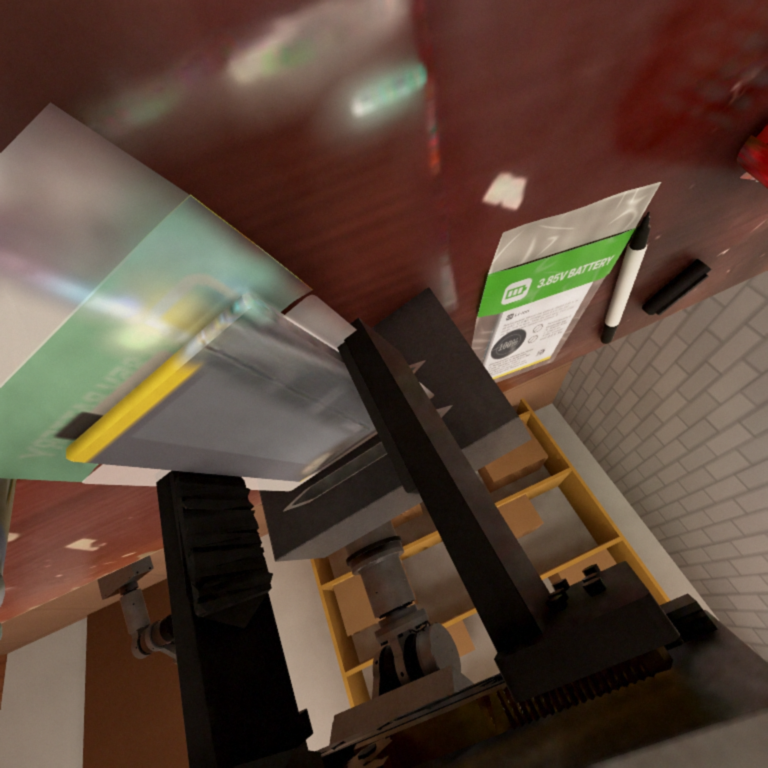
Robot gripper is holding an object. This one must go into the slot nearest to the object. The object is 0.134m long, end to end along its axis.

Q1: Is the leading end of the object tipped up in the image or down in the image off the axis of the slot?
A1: Up
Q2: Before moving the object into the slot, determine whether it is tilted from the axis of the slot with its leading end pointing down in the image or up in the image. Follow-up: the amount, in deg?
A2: 3° up
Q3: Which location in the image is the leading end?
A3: (360, 445)
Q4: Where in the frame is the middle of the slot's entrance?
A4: (362, 461)
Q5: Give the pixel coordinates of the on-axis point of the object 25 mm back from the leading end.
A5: (326, 436)
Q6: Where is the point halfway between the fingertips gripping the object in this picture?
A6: (280, 415)
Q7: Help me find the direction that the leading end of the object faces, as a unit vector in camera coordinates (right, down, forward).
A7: [0.47, 0.28, 0.83]
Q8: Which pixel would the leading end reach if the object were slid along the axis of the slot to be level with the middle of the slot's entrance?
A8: (366, 448)
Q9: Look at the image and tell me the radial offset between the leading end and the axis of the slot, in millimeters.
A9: 6
